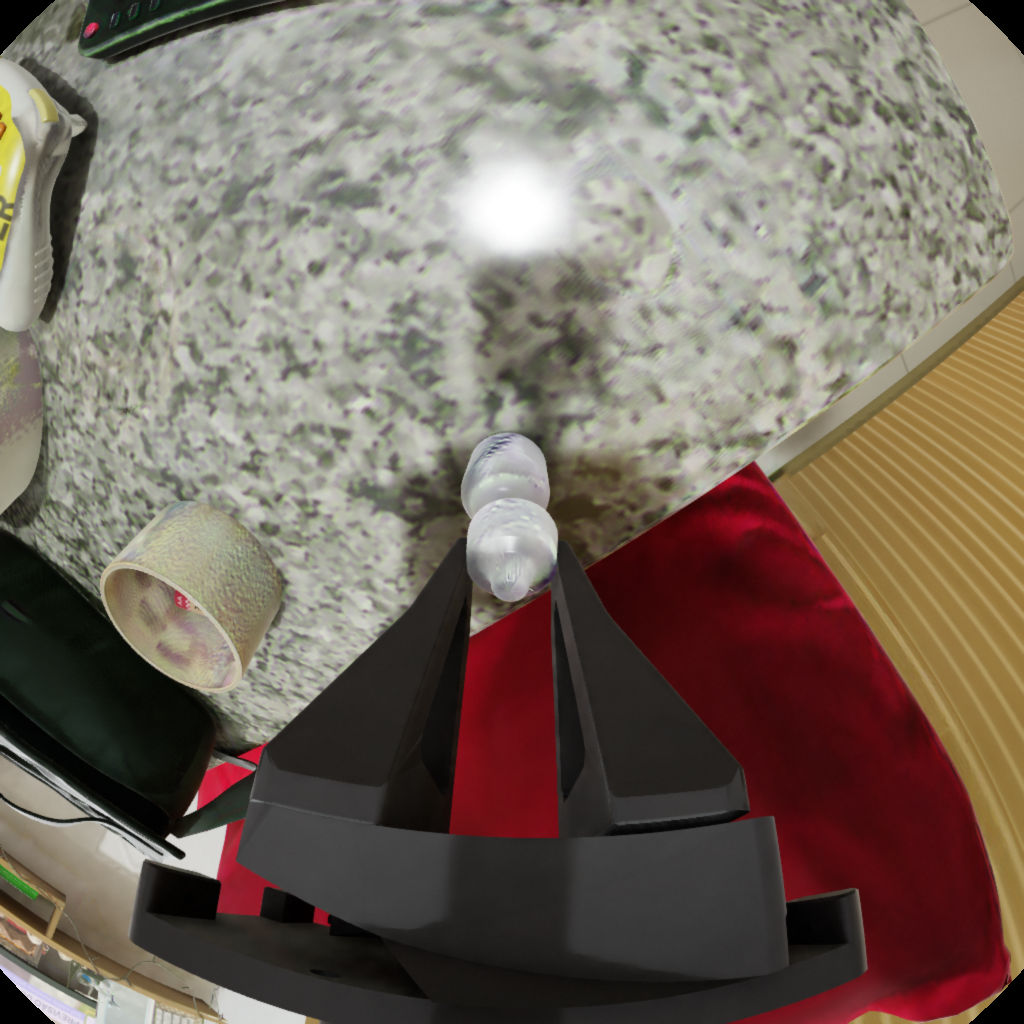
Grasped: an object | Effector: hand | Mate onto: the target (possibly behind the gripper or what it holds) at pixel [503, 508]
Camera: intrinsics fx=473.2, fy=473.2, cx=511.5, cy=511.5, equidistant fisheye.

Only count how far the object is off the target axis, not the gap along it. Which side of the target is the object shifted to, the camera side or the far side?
The camera side, 10 mm.
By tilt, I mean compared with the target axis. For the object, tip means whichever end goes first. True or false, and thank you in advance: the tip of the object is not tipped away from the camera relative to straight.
True
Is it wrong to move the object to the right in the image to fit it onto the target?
Yes
